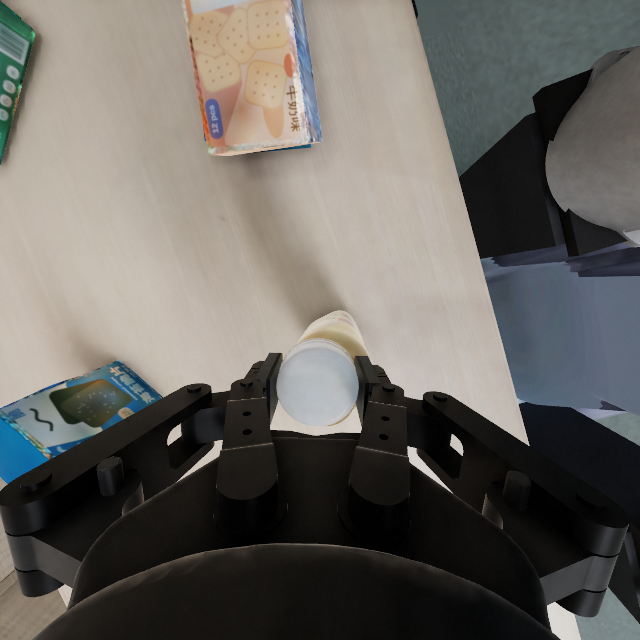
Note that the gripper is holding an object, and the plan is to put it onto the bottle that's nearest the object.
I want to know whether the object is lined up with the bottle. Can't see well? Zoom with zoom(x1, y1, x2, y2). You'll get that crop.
zoom(210, 270, 430, 490)
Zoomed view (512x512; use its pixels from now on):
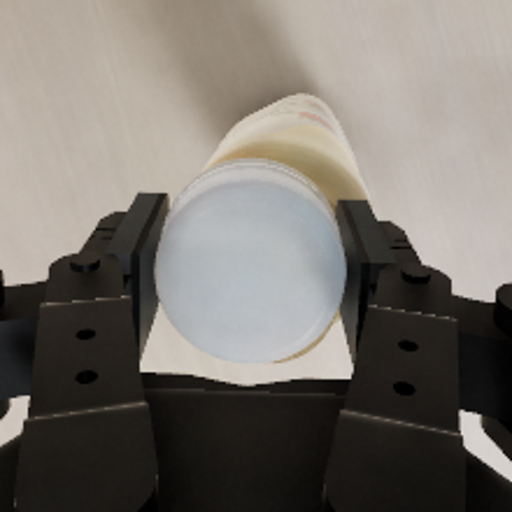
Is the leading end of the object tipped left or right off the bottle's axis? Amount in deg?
left, 5.2 degrees
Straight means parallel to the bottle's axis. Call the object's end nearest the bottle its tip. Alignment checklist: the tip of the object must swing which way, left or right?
right
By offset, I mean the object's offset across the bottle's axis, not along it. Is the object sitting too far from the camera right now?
No
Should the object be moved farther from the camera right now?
Yes
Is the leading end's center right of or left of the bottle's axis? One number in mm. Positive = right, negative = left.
-6
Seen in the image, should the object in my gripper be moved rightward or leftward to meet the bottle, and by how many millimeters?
Rightward, 6 mm
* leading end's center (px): x=250, y=243
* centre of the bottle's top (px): x=266, y=297
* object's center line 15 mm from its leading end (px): x=250, y=267
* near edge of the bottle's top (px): x=282, y=230
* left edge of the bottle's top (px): x=197, y=280
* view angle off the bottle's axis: 23.3 degrees
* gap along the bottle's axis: 8 mm
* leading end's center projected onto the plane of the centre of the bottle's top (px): x=254, y=232
